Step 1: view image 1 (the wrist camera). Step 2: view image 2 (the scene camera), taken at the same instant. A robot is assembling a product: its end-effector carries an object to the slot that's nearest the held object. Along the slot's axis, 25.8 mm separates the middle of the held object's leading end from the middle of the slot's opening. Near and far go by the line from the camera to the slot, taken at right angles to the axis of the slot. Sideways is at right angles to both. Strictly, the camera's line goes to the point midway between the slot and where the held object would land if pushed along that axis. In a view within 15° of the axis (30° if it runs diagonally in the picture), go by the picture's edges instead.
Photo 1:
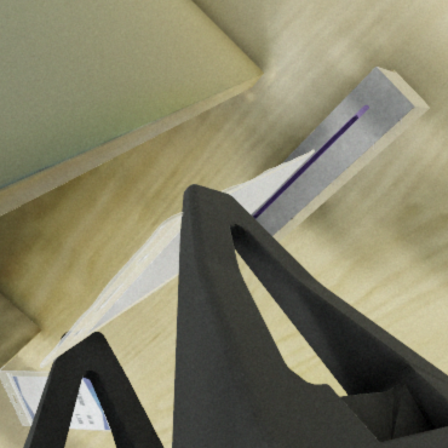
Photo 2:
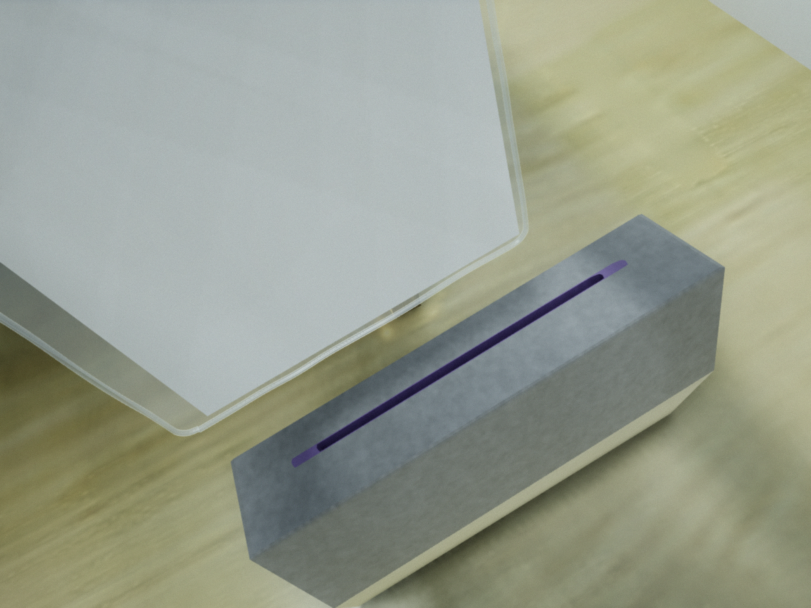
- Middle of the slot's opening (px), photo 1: (300, 171)
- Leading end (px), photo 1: (261, 203)
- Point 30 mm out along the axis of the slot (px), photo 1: (275, 177)
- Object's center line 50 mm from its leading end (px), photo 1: (212, 233)
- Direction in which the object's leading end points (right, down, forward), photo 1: [0.48, -0.30, 0.83]
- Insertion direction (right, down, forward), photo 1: [0.55, -0.22, 0.80]
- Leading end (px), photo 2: (362, 336)
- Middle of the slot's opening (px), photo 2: (462, 360)
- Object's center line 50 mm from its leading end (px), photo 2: (215, 113)
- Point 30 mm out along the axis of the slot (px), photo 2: (420, 270)
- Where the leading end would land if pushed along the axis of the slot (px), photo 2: (408, 406)
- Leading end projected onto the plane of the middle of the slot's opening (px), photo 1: (284, 196)

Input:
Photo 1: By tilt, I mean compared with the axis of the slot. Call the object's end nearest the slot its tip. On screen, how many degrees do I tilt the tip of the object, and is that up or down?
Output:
6°, down

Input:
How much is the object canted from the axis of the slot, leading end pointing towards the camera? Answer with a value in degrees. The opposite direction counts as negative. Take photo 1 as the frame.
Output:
-3

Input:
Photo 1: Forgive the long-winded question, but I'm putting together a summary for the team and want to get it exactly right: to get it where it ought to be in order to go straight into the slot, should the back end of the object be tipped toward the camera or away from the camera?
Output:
Away

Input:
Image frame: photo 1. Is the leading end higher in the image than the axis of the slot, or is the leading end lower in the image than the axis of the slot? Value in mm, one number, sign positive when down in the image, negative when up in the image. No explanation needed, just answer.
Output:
9.8

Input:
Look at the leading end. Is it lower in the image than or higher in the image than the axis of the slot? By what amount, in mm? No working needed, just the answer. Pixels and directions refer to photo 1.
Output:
Lower, 9.8 mm

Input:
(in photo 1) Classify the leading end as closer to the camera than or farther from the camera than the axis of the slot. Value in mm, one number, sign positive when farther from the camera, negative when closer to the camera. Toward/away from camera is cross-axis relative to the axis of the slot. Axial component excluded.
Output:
12.8

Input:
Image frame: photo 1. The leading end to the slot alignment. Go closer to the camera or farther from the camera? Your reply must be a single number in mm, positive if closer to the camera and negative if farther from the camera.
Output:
12.8
